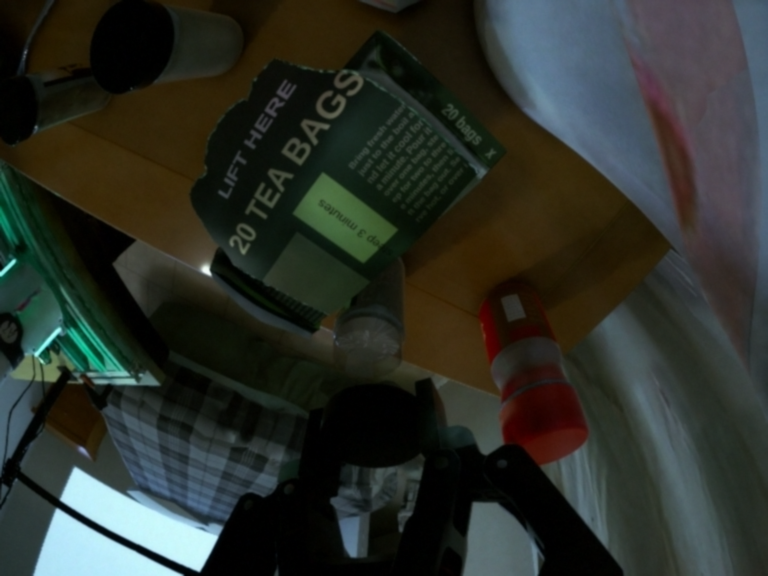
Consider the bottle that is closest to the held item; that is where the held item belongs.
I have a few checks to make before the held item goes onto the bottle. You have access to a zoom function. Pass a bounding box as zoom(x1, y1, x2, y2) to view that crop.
zoom(240, 220, 480, 460)
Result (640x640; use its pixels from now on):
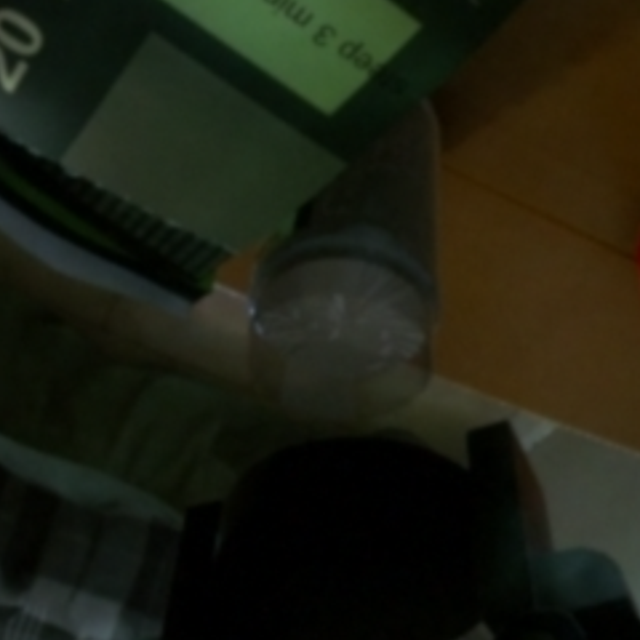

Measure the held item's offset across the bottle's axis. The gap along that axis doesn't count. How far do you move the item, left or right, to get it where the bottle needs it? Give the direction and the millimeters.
6 mm left

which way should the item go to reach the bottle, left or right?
left

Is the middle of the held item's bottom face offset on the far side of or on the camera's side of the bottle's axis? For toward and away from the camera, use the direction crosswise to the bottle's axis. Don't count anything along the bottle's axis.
camera's side

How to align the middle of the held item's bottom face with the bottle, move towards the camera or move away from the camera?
away

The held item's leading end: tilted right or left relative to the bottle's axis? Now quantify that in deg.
1 deg left

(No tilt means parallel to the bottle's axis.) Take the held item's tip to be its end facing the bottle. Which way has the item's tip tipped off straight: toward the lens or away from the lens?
Away from the lens, by 8°.

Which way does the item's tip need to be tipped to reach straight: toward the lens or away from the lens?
Toward the lens, by 8°.
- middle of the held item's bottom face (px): [359, 532]
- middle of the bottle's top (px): [343, 322]
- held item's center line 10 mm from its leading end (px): [358, 580]
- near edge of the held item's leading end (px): [369, 435]
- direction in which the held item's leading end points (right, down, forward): [0.00, -0.47, 0.88]
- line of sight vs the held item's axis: 51 deg
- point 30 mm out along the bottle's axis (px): [331, 431]
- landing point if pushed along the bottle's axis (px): [376, 285]
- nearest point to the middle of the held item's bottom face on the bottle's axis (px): [318, 562]
